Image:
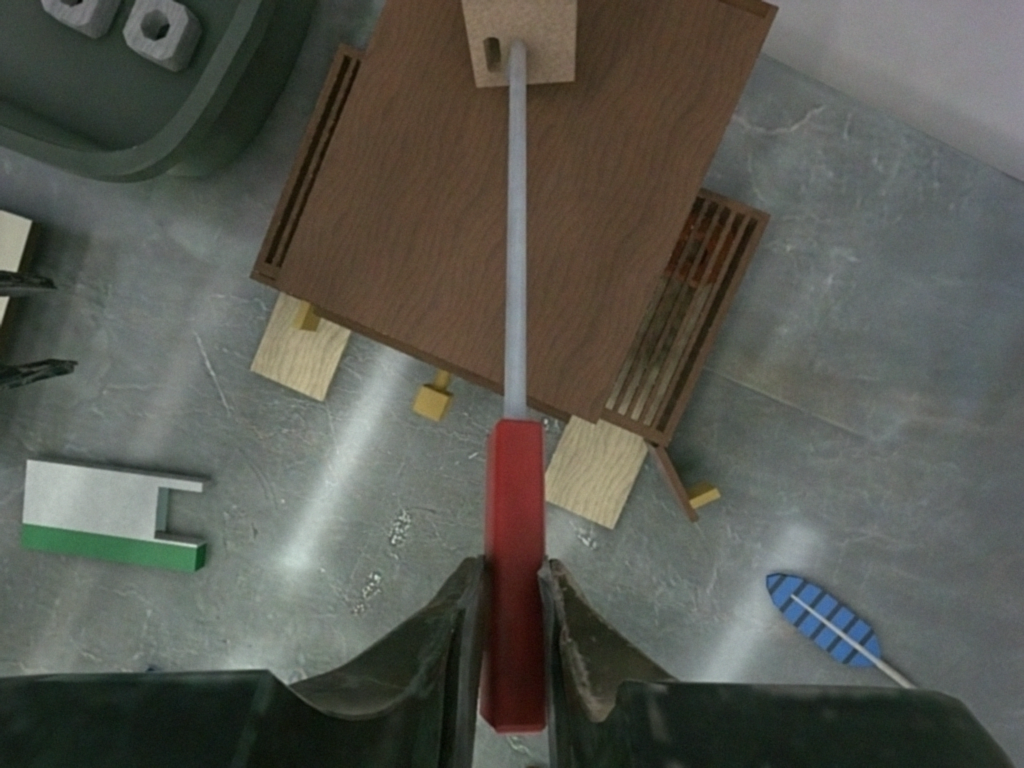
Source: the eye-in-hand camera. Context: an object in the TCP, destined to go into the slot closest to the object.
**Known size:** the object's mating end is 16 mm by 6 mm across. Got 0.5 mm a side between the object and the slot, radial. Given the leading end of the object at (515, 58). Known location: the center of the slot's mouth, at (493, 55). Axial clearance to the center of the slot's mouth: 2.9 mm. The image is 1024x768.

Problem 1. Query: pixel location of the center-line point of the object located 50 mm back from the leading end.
(514, 143)

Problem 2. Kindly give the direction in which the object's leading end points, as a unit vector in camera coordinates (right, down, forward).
[0.01, -0.91, 0.41]

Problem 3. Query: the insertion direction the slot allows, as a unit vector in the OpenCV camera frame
[0.00, -0.95, 0.32]

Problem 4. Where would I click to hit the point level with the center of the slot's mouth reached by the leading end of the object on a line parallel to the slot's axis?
(515, 53)

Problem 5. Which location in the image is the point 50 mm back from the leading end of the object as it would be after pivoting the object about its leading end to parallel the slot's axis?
(515, 153)

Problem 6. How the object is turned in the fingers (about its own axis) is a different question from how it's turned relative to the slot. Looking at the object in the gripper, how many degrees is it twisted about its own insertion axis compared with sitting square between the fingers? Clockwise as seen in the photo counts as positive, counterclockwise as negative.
15°

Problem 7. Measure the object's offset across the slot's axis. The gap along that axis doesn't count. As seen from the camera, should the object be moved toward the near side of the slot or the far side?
far

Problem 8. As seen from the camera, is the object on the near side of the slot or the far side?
near

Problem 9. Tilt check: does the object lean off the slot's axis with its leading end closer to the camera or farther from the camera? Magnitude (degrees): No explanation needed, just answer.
farther, 6°

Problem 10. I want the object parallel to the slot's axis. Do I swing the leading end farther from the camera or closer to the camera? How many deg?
closer, 6°

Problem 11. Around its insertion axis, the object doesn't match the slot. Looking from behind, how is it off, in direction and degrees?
Clockwise by 17°

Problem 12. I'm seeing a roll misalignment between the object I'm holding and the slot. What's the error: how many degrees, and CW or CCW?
17° CW

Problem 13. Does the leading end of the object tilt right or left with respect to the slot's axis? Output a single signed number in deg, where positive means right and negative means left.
1
